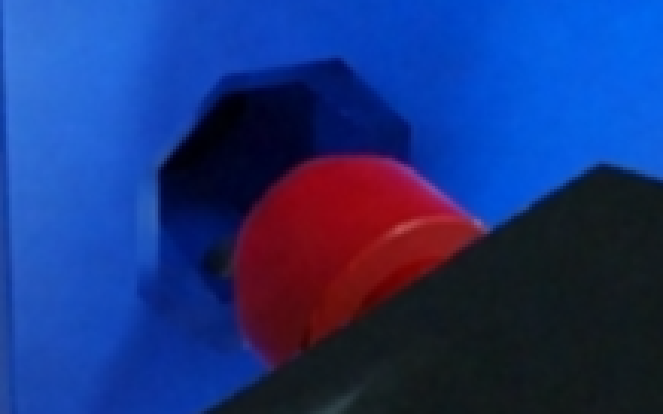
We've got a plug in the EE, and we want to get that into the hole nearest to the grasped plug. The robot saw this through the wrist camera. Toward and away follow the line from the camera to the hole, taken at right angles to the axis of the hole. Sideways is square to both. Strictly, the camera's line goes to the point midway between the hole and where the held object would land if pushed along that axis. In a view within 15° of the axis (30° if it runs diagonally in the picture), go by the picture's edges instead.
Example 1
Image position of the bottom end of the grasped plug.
(309, 234)
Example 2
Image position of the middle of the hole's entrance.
(279, 207)
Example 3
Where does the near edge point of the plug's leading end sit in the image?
(258, 183)
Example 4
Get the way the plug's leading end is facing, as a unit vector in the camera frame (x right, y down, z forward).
[-0.49, -0.28, 0.83]
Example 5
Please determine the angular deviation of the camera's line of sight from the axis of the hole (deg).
37°
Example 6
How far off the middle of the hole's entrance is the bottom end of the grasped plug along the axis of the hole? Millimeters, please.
4.1 mm
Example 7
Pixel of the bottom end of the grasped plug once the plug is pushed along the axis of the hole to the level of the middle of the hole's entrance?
(284, 209)
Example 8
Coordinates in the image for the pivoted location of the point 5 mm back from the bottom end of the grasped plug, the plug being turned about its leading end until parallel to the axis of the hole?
(343, 268)
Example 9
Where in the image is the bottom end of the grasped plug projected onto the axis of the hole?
(304, 232)
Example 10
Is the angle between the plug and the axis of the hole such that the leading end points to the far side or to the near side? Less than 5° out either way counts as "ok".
near side
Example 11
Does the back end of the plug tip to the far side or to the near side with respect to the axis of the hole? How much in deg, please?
far side, 6°
